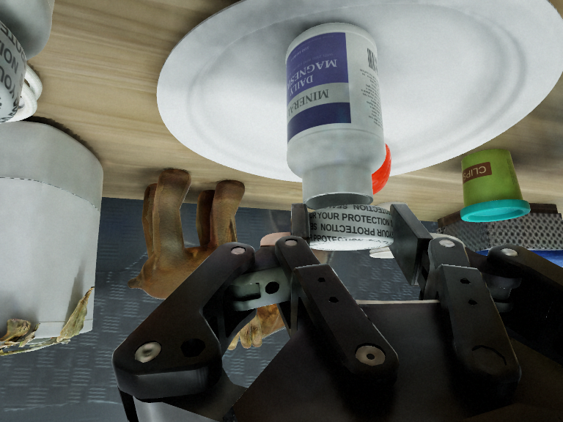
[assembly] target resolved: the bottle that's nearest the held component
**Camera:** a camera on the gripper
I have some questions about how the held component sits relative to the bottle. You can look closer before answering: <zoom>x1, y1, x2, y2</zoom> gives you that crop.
<zoom>290, 110, 460, 280</zoom>
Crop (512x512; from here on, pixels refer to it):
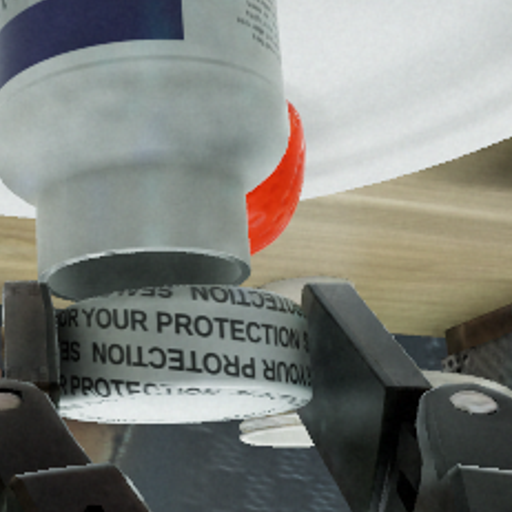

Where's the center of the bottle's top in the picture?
(143, 280)

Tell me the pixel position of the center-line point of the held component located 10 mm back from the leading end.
(177, 375)

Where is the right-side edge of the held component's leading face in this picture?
(302, 306)

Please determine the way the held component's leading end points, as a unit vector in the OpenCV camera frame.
[-0.01, -0.97, 0.23]

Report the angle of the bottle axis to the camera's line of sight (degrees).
74

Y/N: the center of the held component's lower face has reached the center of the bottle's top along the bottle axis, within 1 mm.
no

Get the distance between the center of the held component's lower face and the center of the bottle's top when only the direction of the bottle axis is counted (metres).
0.004

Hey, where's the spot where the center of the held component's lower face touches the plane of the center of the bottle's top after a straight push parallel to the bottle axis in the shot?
(172, 291)

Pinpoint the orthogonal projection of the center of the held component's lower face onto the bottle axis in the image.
(144, 302)

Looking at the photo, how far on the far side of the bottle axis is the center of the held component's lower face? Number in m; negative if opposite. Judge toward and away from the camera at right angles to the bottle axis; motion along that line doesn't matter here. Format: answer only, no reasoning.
+0.007

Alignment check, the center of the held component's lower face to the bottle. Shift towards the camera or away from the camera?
towards

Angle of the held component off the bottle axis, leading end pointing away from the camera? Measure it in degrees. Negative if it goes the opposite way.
-2

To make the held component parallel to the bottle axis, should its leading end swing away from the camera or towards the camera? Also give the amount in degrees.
2° away

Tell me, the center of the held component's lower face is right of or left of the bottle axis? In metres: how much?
0.004 m right

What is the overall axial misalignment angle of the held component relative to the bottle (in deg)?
2
